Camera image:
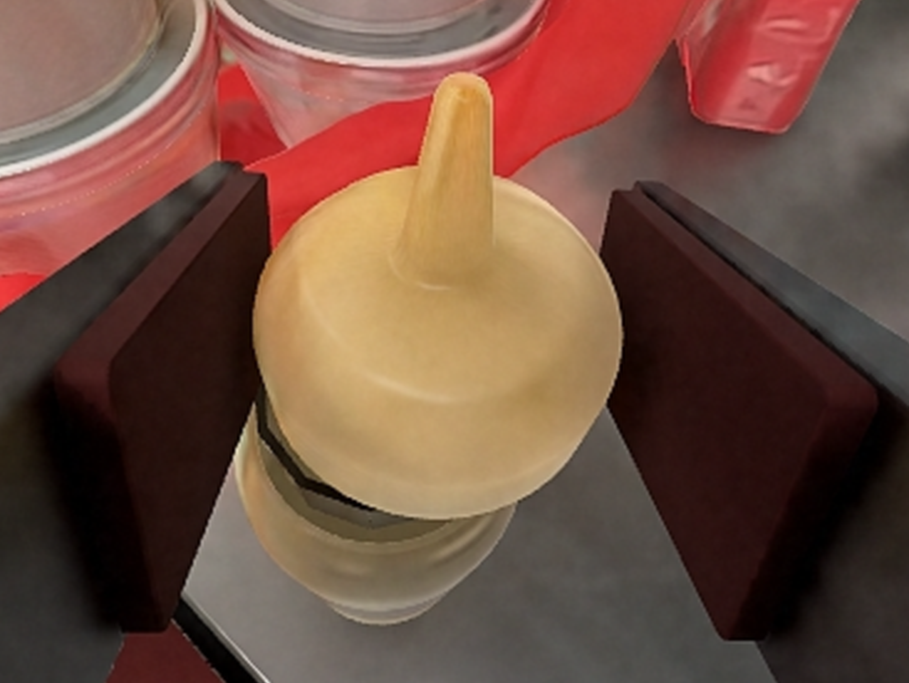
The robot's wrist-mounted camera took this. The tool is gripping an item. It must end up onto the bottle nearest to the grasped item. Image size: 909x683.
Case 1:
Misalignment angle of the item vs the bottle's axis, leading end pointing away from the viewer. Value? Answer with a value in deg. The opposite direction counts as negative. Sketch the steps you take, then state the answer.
Leading end at (432, 356)
30 mm back along its center line: (452, 189)
If it were straight, that would be at (454, 214)
The difference has a component of 25.9 px away from the viewer
At about 8.6 px/mm, that's 25.9 / 8.6 = 3.0 mm
Its top leans asin(3.0 / 30) = 6° that way, so its leading end points toward the viewer
Answer: -6

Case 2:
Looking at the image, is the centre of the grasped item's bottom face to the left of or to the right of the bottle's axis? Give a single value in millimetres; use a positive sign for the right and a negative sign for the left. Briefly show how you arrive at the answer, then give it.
Leading end at (432, 356), bottle at (382, 376)
Gap along the axis ≈ 7.5 mm
Pushed straight on, it lands at (429, 378)
Its miss has a component of 47.3 px to the right
Scale that way ≈ 7.01 px/mm
Offset = 47.3 / 7.01 = 6.7 mm
Answer: 6.7
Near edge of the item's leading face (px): (427, 523)
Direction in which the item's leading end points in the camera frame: [-0.05, 0.60, 0.80]
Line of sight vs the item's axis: 31°
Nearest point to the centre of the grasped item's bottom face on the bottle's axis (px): (381, 353)
